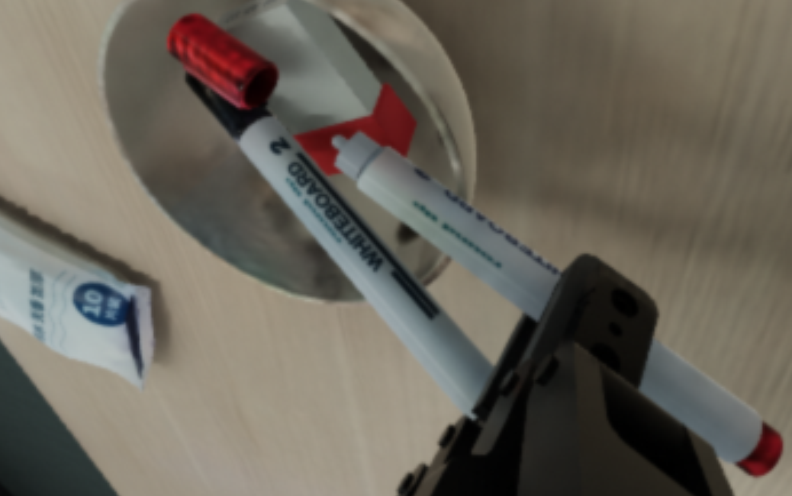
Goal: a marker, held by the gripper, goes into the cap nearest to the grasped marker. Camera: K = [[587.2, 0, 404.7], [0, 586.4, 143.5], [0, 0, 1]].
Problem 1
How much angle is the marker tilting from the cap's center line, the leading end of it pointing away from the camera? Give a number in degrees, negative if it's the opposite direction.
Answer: -7

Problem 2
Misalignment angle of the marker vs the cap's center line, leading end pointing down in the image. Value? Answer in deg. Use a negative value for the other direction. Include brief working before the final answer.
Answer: Leading end at x=333, y=138
50 mm back along its center line: x=489, y=252
If it were straight, that would be at x=492, y=247
The difference has a component of 5.7 px down in the image
At about 4.09 px/mm, that's 5.7 / 4.09 = 1.4 mm
Its tail end leans asin(1.4 / 50) = 2° that way, so its leading end points up in the image
Final answer: -2

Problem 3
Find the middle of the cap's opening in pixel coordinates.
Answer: x=261, y=86

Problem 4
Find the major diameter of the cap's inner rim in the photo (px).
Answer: 46 px

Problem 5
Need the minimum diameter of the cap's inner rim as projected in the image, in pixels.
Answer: 24 px

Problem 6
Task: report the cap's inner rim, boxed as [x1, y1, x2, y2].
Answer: [244, 66, 277, 106]

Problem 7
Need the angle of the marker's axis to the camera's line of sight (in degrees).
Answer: 74 degrees

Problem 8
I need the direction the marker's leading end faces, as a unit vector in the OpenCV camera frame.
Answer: [-0.80, -0.58, 0.17]

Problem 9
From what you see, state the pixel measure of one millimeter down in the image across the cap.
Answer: 3.6

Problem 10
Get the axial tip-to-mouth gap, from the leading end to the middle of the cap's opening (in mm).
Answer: 26.7 mm

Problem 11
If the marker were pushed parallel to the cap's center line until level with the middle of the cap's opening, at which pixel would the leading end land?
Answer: x=259, y=87

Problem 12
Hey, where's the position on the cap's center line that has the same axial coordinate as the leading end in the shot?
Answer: x=334, y=137
